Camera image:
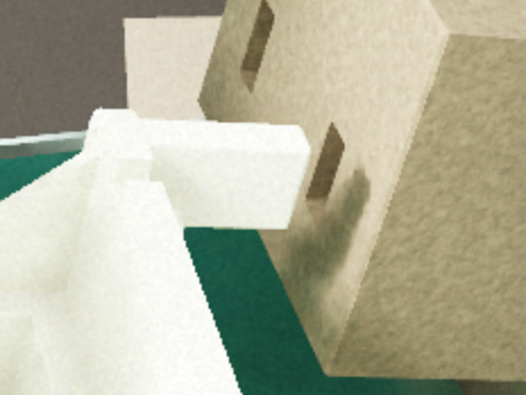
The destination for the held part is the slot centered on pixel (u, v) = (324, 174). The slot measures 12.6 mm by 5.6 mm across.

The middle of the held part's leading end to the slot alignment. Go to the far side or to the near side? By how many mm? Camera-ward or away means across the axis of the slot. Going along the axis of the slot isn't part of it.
13.8 mm to the far side
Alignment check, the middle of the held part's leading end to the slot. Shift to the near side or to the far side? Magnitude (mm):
13.8 mm to the far side
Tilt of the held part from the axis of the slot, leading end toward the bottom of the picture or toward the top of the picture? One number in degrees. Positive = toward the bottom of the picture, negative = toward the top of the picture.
-1.0
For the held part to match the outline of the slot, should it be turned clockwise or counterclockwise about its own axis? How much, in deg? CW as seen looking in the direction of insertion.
1.8° counterclockwise
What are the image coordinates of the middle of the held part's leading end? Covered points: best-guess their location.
[294, 177]
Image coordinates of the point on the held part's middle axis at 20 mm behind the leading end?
[131, 171]
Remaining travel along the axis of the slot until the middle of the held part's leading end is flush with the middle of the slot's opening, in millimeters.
9.9 mm
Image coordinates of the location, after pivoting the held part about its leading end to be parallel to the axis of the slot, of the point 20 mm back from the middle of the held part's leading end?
[133, 169]
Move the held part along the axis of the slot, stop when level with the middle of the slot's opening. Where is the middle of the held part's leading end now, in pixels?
[371, 182]
